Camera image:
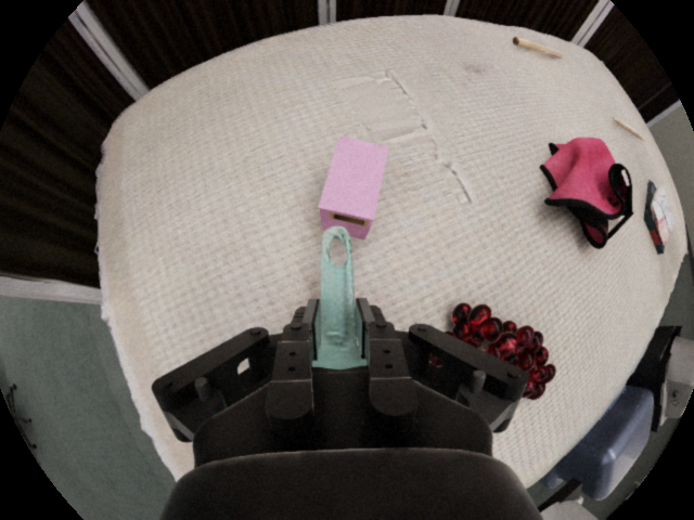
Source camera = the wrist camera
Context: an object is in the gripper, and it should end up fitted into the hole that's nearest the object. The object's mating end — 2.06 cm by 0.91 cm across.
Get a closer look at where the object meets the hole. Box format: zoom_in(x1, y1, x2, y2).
zoom_in(240, 170, 390, 320)
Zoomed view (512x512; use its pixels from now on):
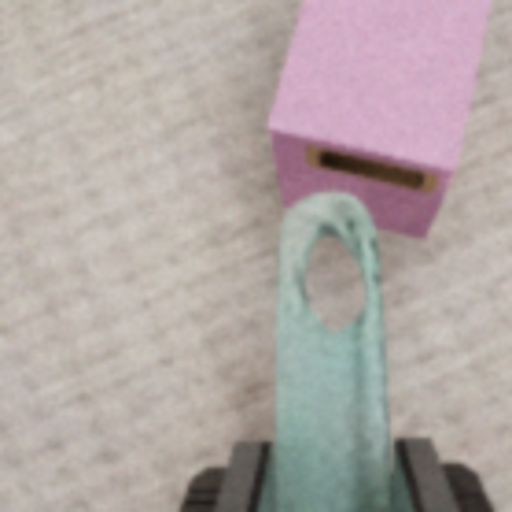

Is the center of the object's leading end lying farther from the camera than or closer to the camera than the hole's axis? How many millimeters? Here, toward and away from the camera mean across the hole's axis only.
Hard to tell from this view: somewhere between 8 mm closer and 2 mm farther. A closer look or another angle would help.

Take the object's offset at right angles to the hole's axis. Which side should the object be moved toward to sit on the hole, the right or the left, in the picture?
right

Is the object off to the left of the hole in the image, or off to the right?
It's off to the left.

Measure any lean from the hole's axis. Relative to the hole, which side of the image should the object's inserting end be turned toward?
Right

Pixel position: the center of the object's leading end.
(328, 196)

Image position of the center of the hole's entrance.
(370, 169)

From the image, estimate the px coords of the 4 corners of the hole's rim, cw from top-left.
(318, 149), (425, 173), (420, 189), (318, 165)

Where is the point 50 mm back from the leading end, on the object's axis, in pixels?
(335, 459)

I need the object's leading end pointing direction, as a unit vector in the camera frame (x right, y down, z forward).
[-0.03, -0.99, 0.15]

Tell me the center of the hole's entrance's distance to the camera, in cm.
17.4 cm

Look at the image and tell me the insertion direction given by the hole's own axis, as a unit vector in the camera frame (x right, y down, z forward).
[0.22, -0.96, 0.17]

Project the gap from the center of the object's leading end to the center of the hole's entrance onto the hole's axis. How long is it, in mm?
8 mm

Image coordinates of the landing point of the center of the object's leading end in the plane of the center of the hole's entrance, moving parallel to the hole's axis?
(338, 156)

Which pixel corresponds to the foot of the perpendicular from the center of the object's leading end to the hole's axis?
(361, 208)
